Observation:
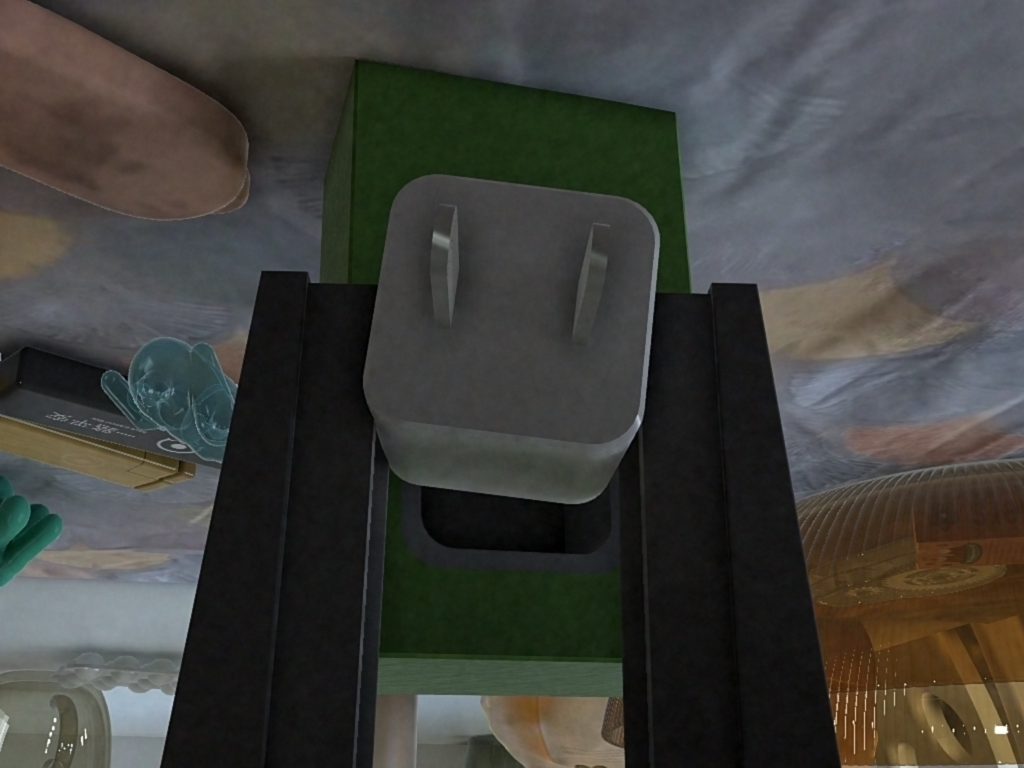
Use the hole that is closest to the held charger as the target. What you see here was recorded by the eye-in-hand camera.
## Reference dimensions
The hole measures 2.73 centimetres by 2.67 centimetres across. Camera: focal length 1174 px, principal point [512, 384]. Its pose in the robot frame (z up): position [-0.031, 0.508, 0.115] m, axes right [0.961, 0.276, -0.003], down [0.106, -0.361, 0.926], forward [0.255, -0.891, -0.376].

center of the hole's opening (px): [516, 457]
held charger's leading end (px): [507, 387]
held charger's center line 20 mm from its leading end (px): [512, 333]
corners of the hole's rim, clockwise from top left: [422, 361], [603, 377], [613, 555], [420, 546]
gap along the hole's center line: 25.9 mm
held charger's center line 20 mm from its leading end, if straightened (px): [559, 318]
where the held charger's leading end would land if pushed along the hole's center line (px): [455, 455]

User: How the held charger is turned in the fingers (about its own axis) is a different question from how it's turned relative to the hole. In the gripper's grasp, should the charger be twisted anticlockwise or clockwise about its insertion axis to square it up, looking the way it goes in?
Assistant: Anticlockwise

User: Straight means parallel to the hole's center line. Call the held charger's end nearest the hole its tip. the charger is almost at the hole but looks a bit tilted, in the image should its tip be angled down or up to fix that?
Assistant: its tip should be angled down.

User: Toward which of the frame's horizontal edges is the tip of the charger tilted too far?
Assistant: Toward the top edge

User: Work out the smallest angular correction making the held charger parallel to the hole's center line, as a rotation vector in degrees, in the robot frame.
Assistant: [-6, 0, -14]

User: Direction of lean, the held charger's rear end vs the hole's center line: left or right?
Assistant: left

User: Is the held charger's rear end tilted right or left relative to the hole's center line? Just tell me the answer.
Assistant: left

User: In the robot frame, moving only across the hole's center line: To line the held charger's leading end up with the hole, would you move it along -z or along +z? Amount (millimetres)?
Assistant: 0.5 mm -z

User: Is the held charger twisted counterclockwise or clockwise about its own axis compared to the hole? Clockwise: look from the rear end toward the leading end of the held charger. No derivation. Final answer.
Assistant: clockwise
